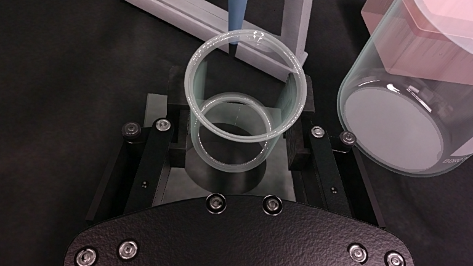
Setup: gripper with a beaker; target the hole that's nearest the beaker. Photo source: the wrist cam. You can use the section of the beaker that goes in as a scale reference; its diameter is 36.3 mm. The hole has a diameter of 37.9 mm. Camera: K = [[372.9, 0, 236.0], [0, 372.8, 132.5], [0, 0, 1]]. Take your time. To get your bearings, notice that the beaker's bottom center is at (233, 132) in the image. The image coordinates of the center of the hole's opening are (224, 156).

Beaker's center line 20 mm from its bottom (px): (237, 115)
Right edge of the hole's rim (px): (265, 171)
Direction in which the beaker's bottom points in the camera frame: [-0.10, 0.33, 0.94]
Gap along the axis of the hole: 8.2 mm
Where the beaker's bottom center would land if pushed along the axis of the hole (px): (229, 143)
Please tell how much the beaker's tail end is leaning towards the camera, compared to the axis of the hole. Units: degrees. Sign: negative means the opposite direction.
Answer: 20
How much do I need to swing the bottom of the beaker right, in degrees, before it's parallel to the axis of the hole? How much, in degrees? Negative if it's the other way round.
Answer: -1
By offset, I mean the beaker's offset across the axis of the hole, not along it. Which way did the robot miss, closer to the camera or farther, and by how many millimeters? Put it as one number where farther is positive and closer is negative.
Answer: +7.7 mm
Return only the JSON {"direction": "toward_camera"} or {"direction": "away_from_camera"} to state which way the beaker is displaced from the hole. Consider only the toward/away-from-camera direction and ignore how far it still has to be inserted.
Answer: {"direction": "away_from_camera"}
